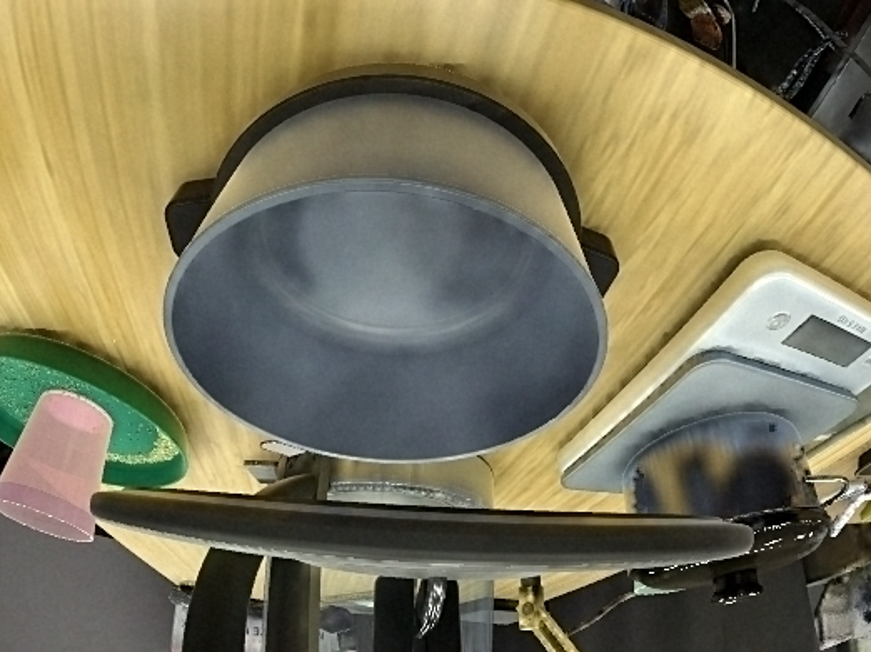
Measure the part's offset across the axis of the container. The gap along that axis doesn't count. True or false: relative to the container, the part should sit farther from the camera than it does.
True
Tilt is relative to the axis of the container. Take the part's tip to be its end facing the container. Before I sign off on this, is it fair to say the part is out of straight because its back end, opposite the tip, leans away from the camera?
Yes
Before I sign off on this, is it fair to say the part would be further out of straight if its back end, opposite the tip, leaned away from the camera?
Yes
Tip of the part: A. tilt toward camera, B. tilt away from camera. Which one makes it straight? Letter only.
B
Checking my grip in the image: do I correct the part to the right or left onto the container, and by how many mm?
Left, 10.9 mm
